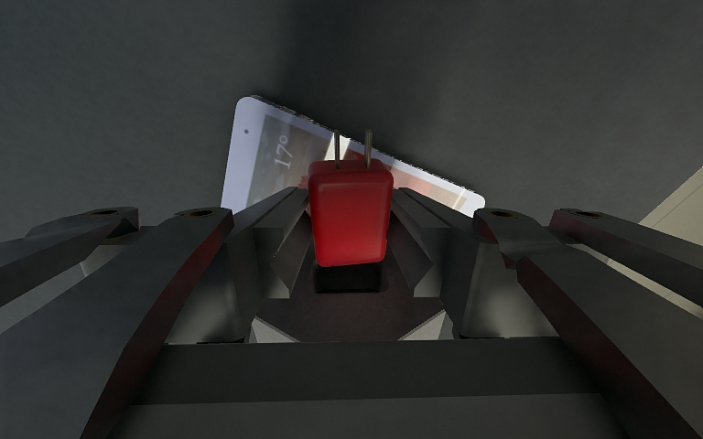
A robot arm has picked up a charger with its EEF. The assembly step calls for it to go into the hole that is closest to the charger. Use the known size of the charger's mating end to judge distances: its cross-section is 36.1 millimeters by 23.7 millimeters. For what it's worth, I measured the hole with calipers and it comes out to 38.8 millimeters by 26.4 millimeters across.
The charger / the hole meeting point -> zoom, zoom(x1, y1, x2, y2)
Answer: zoom(240, 100, 470, 330)
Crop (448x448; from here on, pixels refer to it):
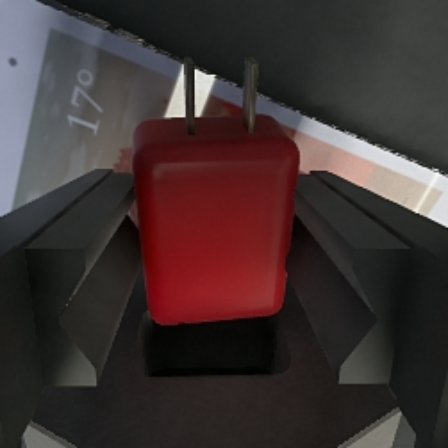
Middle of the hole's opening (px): (211, 337)
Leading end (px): (212, 297)
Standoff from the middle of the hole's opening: 4 mm
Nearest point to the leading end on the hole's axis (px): (211, 325)
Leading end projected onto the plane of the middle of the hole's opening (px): (212, 308)
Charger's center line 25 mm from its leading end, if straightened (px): (212, 217)
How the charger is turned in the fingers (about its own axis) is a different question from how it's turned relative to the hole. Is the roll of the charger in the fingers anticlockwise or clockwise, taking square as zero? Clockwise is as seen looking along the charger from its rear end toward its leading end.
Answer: Anticlockwise
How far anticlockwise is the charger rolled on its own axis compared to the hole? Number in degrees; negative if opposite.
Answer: 6
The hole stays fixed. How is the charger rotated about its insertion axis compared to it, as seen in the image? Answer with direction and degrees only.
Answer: counterclockwise 6 degrees
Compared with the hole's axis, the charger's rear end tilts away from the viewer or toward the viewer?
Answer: Toward
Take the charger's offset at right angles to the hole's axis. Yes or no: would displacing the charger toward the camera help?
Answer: Yes
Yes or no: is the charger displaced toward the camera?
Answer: No
